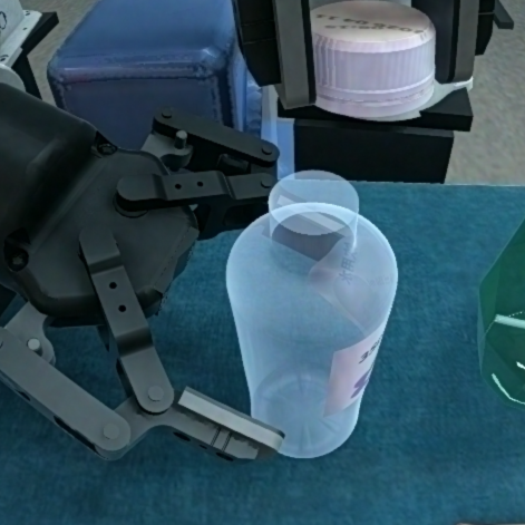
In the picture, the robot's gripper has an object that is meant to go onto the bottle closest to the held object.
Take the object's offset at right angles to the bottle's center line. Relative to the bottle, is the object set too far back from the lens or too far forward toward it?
Too far back from the lens, 8 mm.
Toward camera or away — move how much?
8 mm toward the camera.
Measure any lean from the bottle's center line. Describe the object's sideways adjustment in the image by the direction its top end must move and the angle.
Right, 3°
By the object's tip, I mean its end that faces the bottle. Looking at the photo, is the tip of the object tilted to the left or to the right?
To the right.
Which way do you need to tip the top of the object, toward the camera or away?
toward
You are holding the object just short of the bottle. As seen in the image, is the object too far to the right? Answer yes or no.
Yes
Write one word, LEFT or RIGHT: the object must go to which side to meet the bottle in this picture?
LEFT
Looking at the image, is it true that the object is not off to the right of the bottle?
No
